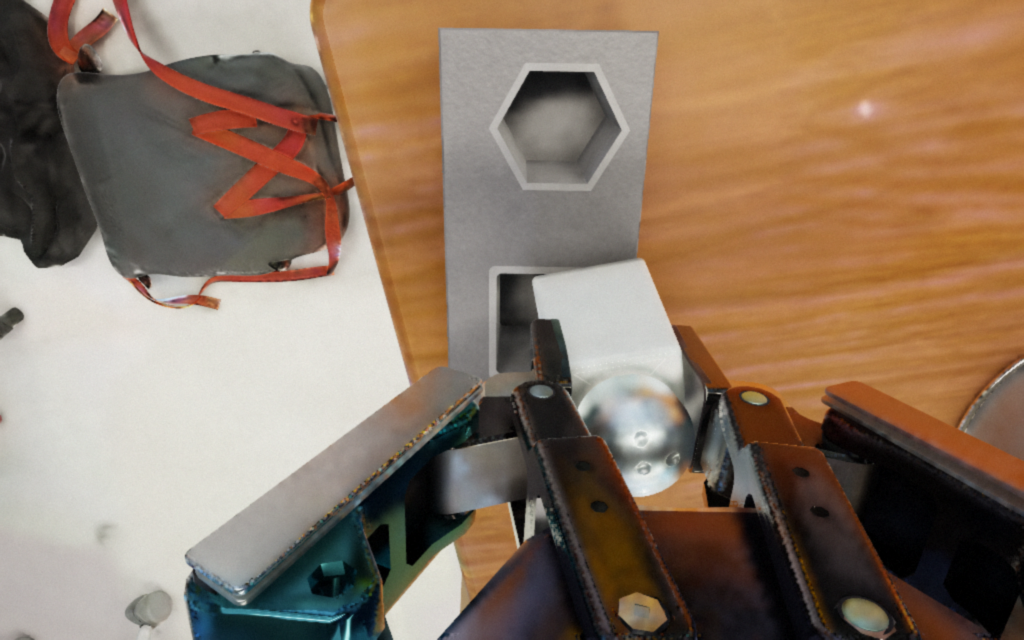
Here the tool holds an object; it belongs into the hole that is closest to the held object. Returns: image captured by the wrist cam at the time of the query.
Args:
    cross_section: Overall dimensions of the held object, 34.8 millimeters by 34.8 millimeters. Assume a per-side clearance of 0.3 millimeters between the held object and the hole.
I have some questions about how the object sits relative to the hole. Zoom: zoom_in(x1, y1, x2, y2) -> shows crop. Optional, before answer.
zoom_in(470, 120, 860, 510)
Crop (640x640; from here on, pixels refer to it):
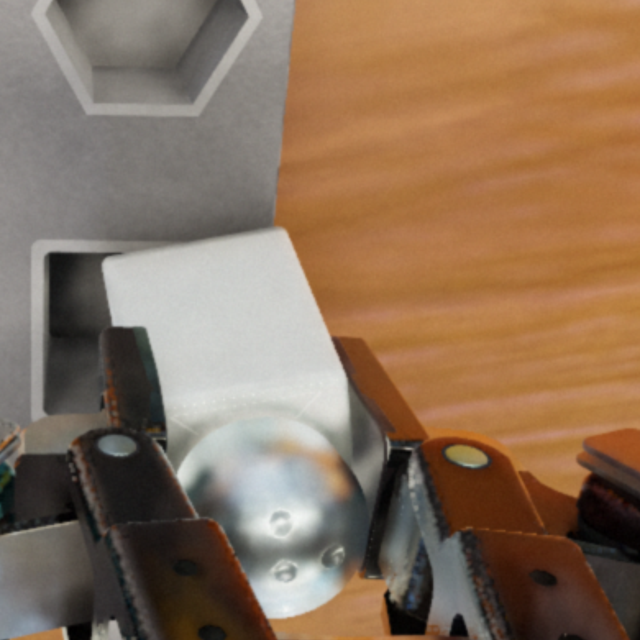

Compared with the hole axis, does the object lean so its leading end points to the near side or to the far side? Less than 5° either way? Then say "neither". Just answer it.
neither

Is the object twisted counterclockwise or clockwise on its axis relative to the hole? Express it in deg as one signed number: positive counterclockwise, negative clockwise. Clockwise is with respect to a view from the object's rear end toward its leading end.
+11

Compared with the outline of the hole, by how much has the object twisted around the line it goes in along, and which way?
Anticlockwise, 11°.

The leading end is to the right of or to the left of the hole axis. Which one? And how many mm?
Right, 14 mm

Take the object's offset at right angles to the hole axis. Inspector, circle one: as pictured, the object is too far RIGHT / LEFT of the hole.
Right

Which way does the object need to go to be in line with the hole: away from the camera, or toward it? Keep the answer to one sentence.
It needs to go away from the camera.

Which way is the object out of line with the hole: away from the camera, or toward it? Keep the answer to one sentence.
It is out of line toward the camera.

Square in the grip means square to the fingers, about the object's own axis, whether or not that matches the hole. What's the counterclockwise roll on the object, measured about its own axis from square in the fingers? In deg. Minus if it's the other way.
+13

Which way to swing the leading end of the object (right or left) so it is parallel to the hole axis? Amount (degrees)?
Right, 1°

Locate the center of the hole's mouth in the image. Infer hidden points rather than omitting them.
(133, 338)

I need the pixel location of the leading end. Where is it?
(204, 323)

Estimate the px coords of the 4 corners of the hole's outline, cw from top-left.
(43, 251), (229, 254), (216, 418), (42, 415)

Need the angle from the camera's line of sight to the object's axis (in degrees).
24°

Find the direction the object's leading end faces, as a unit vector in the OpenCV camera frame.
[-0.01, -0.39, 0.92]

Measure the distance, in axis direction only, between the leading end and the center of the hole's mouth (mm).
2 mm

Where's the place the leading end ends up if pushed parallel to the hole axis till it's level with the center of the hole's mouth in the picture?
(203, 319)

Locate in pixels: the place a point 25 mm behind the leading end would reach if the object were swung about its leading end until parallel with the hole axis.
(220, 382)
